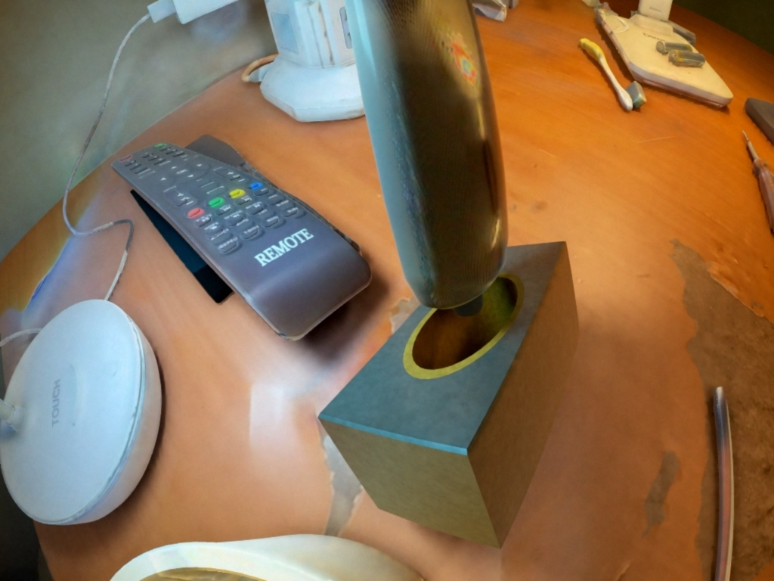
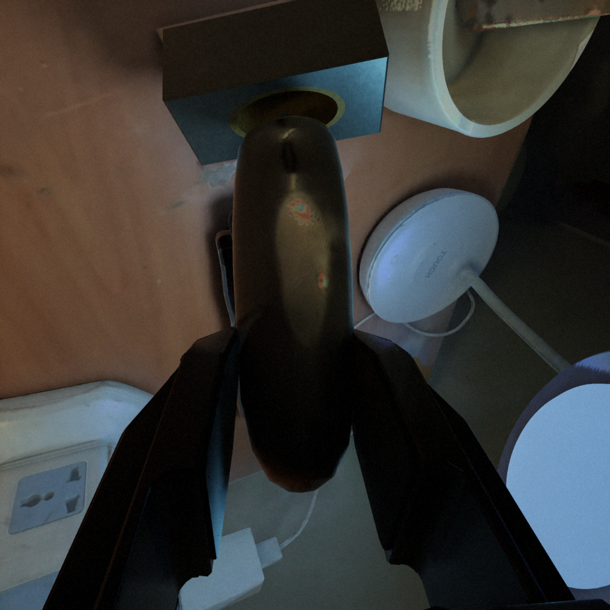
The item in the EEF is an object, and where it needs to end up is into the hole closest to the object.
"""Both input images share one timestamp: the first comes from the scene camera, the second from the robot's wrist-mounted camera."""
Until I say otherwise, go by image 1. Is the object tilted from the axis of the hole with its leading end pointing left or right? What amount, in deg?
Left, 9 deg
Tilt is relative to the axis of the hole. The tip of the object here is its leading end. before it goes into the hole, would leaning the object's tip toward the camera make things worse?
no
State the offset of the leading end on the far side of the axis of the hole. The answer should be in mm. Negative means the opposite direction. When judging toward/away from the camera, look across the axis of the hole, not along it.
0.5
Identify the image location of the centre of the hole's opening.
(468, 316)
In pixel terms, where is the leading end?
(468, 309)
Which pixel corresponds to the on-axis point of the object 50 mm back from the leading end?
(432, 84)
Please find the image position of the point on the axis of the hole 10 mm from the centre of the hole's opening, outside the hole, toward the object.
(456, 278)
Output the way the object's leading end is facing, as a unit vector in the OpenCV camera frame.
[0.20, 0.88, 0.43]
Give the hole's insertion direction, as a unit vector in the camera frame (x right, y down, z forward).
[0.35, 0.86, 0.36]
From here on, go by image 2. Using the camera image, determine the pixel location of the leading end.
(285, 119)
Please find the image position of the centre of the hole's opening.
(287, 116)
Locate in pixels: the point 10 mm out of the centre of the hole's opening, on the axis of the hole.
(290, 137)
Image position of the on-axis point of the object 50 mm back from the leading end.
(290, 225)
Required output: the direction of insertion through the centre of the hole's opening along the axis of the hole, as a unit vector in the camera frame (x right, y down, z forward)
[-0.12, -0.95, 0.30]
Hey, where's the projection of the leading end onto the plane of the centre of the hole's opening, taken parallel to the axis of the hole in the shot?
(285, 116)
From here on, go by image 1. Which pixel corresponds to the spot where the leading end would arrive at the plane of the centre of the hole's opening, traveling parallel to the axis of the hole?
(469, 314)
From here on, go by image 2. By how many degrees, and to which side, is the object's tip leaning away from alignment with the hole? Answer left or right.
3 degrees, right
